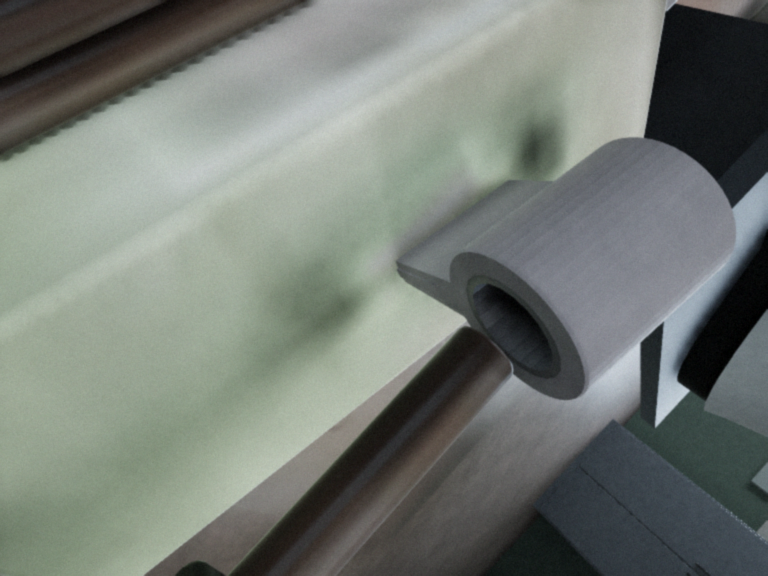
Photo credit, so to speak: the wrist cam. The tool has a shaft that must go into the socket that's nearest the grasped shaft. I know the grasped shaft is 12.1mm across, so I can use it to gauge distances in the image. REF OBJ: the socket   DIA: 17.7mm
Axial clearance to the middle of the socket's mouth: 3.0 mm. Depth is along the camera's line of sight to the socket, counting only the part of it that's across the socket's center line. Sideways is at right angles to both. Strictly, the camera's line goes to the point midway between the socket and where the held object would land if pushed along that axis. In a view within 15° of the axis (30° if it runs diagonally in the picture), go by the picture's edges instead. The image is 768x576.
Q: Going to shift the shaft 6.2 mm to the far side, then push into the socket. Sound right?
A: Not yet. That move goes the wrong way. Swing the shaft's tail end 7.8° toward the top of the picture and 4.6° to the near side, pivoting on its leading end. Shift the shaft 6.2 mm to the near side. Then guide it straight in.
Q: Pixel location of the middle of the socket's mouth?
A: [510, 327]
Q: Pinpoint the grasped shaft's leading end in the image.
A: [488, 348]
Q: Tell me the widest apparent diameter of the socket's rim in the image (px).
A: 109 px
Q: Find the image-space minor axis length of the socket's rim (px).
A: 43 px
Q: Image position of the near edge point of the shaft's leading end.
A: [496, 342]
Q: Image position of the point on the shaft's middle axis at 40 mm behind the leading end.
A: [325, 527]
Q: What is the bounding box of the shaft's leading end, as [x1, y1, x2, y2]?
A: [462, 323, 516, 372]
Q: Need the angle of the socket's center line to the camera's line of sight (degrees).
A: 66.5°
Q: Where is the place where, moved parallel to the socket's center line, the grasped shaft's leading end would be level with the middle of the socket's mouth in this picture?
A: [500, 338]
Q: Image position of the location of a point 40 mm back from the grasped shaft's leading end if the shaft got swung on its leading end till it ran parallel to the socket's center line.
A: [301, 501]
